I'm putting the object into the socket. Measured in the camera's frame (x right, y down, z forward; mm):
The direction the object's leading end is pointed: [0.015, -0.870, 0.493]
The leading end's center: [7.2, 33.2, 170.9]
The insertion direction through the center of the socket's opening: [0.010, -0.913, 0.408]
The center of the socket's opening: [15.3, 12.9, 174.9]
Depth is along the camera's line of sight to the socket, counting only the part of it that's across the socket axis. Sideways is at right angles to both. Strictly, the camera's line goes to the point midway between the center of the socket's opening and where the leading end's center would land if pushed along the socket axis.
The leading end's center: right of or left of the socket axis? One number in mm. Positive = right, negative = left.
-8.2

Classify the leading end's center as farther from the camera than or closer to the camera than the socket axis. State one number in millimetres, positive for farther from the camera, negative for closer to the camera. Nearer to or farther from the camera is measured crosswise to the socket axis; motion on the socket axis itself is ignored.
+4.2

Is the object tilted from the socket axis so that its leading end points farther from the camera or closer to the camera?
farther

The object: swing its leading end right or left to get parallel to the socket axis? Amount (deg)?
0°
